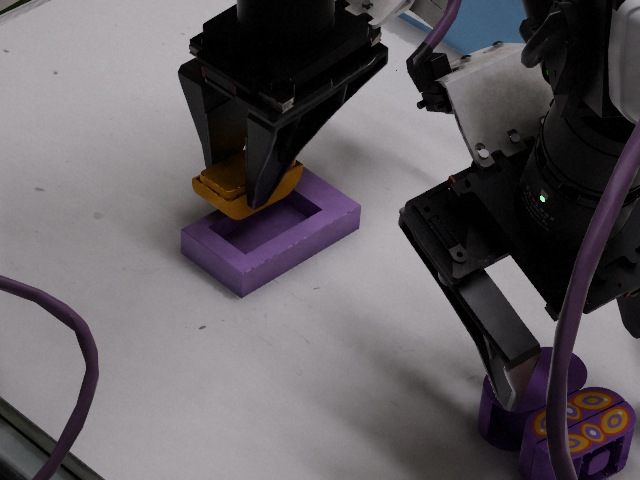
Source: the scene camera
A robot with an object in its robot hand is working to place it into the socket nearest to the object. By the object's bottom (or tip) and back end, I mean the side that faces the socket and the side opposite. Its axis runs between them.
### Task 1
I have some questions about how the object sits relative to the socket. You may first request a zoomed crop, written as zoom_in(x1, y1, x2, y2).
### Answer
zoom_in(90, 60, 330, 300)
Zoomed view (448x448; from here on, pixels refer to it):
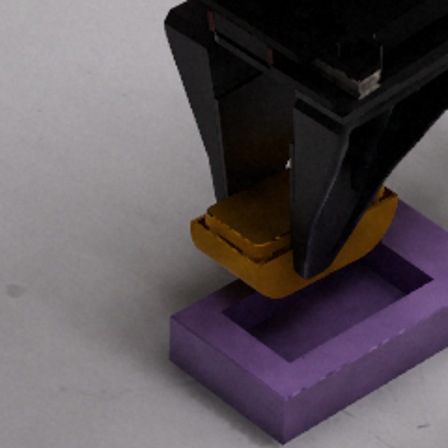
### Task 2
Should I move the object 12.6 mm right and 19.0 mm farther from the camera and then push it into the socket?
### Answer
Not yet. That move goes the wrong way. Tilt the object's back end 2° closer to the camera, pivoting on its bottom. Move the object 12.6 mm right and 19.0 mm closer to the camera. Then guide it straight in.
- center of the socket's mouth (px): [328, 295]
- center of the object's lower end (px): [291, 254]
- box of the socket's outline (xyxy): [219, 230, 434, 363]
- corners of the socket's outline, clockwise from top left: [219, 312], [364, 230], [434, 279], [289, 363]
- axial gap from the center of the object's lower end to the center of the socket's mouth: 1.3 mm
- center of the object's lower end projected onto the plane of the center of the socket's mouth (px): [291, 257]
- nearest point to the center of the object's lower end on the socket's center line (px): [328, 292]
